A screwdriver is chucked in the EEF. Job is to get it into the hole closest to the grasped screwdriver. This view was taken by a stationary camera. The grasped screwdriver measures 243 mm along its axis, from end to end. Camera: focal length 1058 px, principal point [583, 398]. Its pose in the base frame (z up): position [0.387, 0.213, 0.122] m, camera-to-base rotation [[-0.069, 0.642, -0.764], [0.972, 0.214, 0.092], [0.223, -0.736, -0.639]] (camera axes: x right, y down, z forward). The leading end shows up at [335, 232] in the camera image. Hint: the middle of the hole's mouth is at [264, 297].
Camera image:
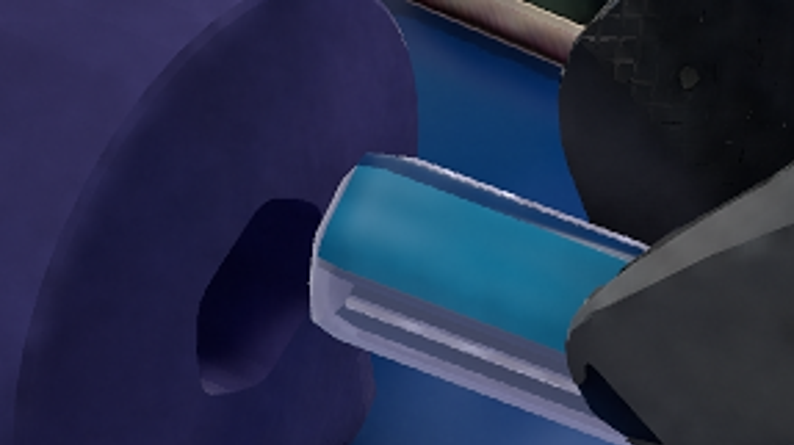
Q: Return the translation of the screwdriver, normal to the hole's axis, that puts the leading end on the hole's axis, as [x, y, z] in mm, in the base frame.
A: [7.5, -2.5, -6.5]
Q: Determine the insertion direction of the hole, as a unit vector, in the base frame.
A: [-0.31, -0.95, 0.00]
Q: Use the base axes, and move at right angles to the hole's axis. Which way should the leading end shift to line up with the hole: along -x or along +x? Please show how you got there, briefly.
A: Move toward the bottom of the picture ≈ 10.0 mm, along [0.61, -0.20, -0.77]
Move to the far side ≈ -1.9 mm, along [-0.73, 0.24, -0.64]
x: 10.0 × 0.61 + -1.9 × -0.73 = 7.5 mm
Answer: +x
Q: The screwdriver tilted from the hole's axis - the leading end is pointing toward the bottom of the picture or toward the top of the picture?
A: Down
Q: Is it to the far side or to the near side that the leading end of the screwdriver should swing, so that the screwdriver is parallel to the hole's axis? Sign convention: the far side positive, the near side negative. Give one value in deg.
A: 8
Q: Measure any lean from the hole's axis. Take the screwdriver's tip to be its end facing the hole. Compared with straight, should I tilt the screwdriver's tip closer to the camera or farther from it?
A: Farther from the camera.
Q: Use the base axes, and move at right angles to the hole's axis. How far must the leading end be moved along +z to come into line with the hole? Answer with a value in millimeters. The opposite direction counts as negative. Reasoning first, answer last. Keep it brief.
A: Move toward the bottom of the picture ≈ 10.0 mm, along [0.61, -0.20, -0.77]
Move to the far side ≈ -1.9 mm, along [-0.73, 0.24, -0.64]
z: 10.0 × -0.77 + -1.9 × -0.64 = -6.5 mm
Answer: -6.5
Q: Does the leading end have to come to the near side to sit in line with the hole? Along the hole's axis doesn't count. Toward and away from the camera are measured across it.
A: Yes
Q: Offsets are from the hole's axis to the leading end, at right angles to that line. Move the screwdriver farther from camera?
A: No
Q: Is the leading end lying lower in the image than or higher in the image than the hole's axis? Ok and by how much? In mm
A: Higher, 10.0 mm
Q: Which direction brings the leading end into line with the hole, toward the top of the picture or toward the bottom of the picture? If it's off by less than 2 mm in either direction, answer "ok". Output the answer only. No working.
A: Down
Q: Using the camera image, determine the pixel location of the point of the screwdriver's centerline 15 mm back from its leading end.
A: [458, 278]
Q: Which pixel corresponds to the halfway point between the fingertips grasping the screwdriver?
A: [594, 368]
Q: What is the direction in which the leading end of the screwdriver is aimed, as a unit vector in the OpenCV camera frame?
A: [-0.94, -0.35, 0.01]
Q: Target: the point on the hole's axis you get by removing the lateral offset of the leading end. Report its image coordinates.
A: [292, 310]
